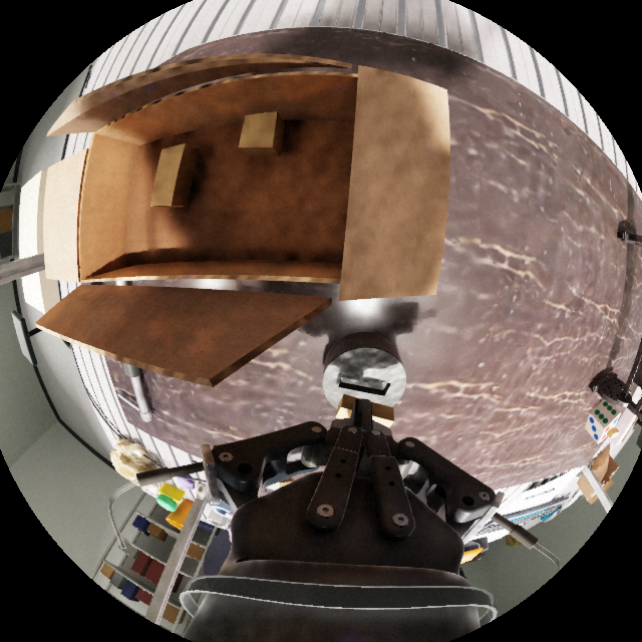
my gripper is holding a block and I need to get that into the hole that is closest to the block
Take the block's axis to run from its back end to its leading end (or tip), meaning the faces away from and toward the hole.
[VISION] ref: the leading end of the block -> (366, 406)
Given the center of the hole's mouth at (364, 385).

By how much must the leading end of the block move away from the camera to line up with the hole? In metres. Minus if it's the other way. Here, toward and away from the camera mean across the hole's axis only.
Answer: -0.004

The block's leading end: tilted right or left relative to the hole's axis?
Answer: right

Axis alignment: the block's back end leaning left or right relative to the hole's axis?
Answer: left

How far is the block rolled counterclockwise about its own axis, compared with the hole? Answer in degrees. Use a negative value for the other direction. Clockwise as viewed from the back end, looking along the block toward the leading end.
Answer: -3

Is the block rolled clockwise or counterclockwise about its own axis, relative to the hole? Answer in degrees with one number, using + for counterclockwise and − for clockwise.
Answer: -3

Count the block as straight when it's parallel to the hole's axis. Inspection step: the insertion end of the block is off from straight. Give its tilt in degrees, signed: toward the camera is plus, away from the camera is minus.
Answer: 4°

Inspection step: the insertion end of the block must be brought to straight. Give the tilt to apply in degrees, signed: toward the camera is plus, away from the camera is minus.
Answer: -4°
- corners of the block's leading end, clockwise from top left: (343, 393), (393, 407), (387, 417), (338, 404)
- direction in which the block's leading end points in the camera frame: [0.21, -0.41, 0.89]
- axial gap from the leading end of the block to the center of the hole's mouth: 0.023 m
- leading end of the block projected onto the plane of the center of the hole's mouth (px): (364, 389)
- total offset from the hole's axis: 0.004 m
